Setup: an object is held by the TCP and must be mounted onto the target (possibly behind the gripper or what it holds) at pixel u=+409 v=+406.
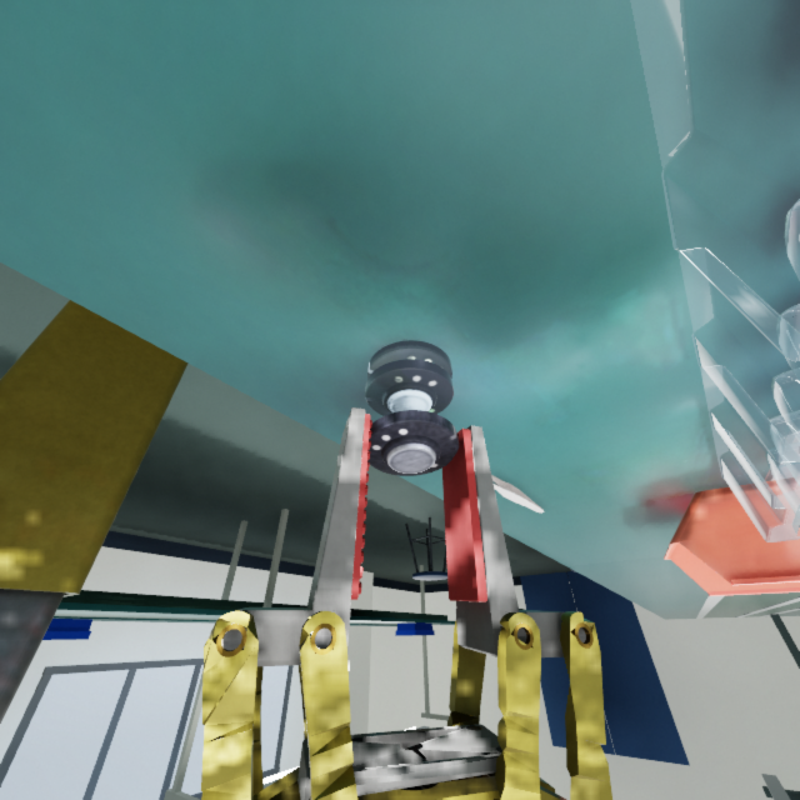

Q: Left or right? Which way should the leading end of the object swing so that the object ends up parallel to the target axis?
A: Right
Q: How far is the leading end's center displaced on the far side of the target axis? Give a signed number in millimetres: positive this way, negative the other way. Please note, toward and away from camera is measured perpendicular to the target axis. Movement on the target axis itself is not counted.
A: +2.9
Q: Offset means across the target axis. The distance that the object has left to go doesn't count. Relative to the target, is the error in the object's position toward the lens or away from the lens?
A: Away from the lens
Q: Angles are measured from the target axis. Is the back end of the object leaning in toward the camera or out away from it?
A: toward
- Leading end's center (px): [410, 440]
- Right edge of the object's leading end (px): [457, 437]
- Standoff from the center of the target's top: 13.6 mm
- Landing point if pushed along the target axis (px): [409, 411]
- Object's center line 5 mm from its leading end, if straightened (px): [410, 452]
